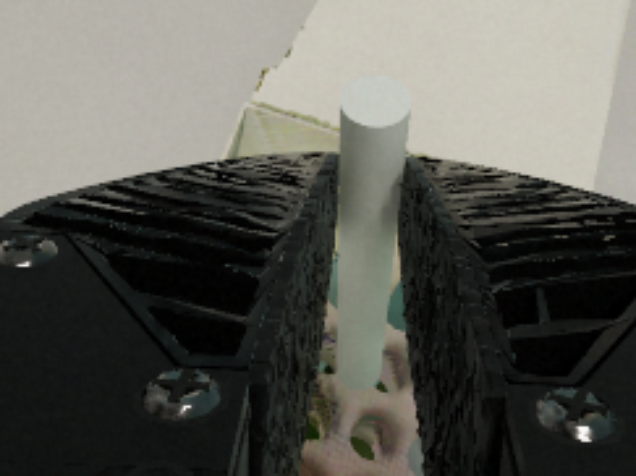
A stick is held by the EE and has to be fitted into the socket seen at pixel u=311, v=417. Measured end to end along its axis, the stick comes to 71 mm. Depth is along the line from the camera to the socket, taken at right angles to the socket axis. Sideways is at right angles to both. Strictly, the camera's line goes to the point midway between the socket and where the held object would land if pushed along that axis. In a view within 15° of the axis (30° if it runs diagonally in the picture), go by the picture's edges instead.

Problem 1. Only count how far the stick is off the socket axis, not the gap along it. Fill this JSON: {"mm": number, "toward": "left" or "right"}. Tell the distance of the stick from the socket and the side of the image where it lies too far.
{"mm": 3, "toward": "right"}

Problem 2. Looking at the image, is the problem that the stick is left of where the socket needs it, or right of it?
It's right of it.

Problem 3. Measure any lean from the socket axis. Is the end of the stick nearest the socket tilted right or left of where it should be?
right

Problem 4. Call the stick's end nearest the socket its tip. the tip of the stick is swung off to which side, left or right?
right

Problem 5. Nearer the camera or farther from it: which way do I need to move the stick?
Nearer the camera.

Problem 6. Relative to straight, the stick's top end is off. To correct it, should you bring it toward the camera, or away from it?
toward

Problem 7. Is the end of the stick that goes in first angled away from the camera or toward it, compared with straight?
toward

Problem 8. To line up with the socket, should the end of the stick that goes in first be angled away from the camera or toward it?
away
